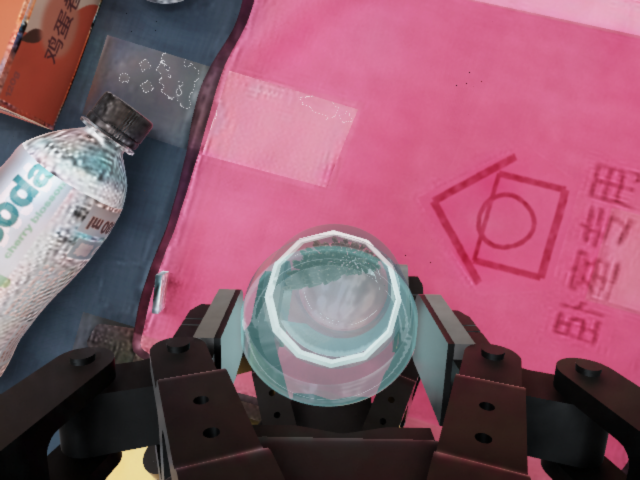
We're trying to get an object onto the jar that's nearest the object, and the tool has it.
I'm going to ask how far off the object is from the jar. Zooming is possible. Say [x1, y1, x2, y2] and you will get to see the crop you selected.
[200, 180, 490, 470]
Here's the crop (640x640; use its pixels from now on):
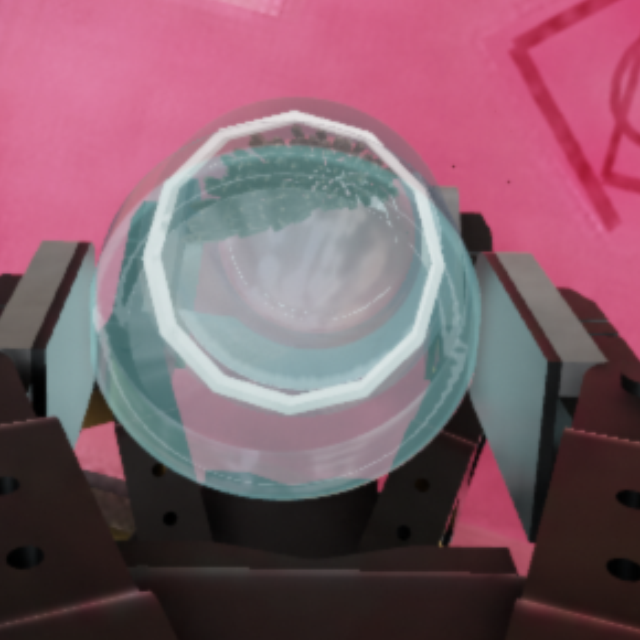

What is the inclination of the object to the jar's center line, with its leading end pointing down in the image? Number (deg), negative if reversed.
-22.4

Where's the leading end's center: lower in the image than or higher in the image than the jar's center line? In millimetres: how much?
4.2 mm lower

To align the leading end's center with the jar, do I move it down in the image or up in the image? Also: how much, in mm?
4.2 mm up

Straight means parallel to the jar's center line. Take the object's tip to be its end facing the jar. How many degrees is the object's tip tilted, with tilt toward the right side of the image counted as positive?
-4.6°

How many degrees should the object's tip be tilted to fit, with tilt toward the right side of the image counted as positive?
4.6°

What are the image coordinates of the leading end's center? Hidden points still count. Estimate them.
x=282, y=295

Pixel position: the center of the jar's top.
x=291, y=261

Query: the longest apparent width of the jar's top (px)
300

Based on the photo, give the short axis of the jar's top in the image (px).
293

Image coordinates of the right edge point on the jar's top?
x=442, y=262

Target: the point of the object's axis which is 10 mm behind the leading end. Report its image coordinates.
x=284, y=329

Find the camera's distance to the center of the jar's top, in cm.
17.8 cm

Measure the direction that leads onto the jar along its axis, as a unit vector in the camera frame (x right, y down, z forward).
[0.08, 0.06, 0.99]

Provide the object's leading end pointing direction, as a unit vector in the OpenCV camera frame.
[-0.01, -0.32, 0.95]

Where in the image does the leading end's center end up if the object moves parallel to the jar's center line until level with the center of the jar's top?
x=288, y=287
